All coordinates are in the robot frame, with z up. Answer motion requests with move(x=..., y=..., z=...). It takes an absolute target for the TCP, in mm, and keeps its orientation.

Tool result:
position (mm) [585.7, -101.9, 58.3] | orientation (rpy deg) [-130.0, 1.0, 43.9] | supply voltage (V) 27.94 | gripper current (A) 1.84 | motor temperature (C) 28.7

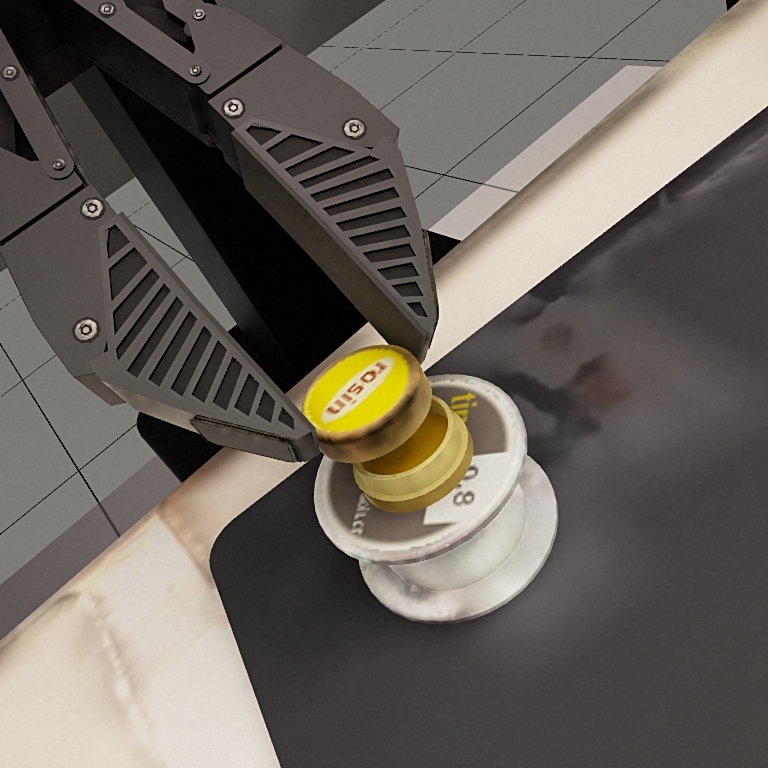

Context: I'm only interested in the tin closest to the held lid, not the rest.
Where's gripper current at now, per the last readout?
1.84 A
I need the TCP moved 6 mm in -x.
move(x=579.7, y=-101.9, z=58.3)
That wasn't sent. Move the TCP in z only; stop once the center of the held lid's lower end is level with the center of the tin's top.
move(x=585.7, y=-101.9, z=49.6)
